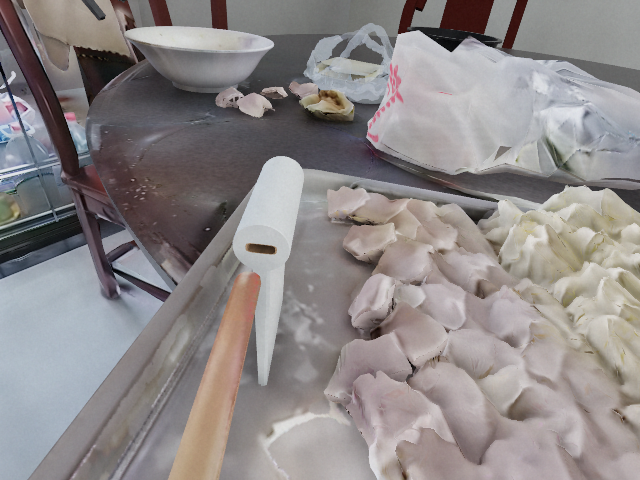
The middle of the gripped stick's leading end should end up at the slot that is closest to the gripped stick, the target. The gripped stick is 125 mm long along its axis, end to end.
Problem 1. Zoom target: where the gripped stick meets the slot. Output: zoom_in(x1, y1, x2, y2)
zoom_in(190, 210, 320, 340)
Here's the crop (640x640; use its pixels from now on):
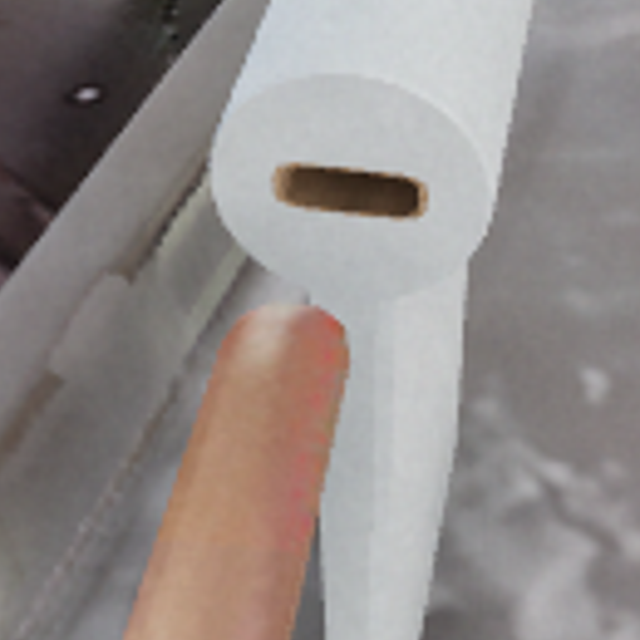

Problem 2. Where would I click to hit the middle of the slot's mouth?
(350, 191)

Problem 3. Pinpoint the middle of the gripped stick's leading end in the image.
(296, 318)

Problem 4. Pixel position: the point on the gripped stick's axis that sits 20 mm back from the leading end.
(218, 601)

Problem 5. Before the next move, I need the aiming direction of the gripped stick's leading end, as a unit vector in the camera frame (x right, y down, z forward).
[0.03, -0.59, 0.80]

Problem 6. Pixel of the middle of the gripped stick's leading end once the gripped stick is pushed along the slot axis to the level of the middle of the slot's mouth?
(323, 230)

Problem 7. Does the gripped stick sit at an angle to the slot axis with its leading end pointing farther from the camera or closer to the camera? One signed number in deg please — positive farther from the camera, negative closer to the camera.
-1

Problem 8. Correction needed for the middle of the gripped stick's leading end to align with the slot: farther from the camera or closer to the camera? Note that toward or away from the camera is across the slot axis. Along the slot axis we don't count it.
closer
